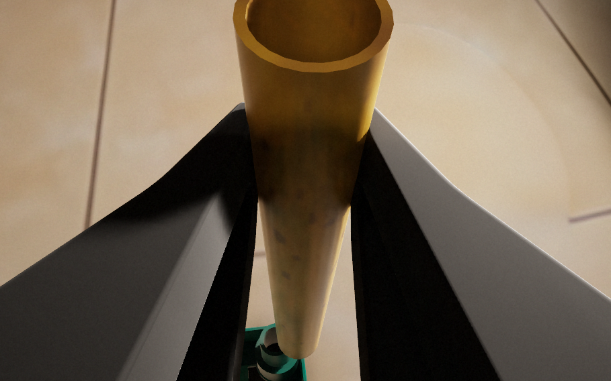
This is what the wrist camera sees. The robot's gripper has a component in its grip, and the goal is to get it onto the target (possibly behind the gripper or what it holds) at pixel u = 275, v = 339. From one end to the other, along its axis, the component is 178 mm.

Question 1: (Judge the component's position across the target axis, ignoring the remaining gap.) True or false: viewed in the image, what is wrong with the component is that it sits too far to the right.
True

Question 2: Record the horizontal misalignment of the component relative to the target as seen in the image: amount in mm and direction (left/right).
10.7 mm right

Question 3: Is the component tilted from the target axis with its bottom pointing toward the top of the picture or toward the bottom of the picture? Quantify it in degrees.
3° up

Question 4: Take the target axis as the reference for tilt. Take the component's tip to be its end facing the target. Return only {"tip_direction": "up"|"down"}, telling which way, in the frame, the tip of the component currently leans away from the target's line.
{"tip_direction": "up"}

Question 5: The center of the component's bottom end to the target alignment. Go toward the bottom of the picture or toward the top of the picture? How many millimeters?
0.3 mm up

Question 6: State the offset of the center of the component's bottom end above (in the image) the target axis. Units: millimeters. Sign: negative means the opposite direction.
-0.3

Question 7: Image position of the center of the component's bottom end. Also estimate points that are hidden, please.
[298, 337]

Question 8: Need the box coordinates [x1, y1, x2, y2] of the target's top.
[259, 323, 292, 355]

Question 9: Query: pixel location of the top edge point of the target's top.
[276, 323]

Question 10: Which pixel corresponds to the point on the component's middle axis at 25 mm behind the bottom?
[298, 324]

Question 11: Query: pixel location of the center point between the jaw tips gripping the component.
[306, 130]

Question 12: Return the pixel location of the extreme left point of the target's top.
[259, 339]

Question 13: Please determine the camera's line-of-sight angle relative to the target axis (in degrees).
15

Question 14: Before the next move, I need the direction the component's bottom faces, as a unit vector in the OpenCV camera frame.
[-0.04, 0.49, 0.87]

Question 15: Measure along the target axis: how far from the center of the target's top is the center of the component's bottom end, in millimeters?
Unclear from nearly end-on: about 0 to 19 mm. A look from the side would help.

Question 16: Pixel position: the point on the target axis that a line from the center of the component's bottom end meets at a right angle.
[275, 336]
